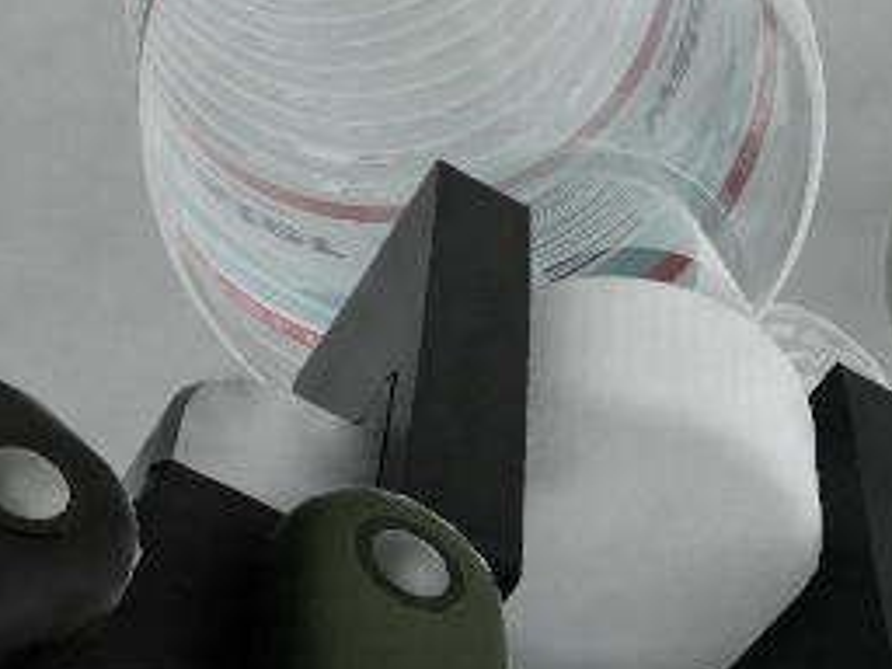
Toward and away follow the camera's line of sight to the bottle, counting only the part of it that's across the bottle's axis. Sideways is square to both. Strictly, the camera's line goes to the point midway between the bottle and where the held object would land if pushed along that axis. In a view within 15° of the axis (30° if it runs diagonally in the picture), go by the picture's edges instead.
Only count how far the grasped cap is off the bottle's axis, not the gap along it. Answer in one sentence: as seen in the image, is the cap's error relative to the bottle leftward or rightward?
Its error is leftward.
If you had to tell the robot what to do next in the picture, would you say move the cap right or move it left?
I'd say move it right.
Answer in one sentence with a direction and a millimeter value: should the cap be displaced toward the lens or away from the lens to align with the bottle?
It should be displaced 4.0 mm away from the lens.
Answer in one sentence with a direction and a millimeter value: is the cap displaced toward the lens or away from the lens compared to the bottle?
It is displaced 4.0 mm toward the lens.
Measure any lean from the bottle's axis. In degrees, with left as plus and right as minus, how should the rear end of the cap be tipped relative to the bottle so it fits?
-15°
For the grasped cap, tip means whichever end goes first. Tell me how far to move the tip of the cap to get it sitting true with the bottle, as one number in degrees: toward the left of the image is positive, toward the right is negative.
15°
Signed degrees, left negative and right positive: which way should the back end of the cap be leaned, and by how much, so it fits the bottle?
+15°
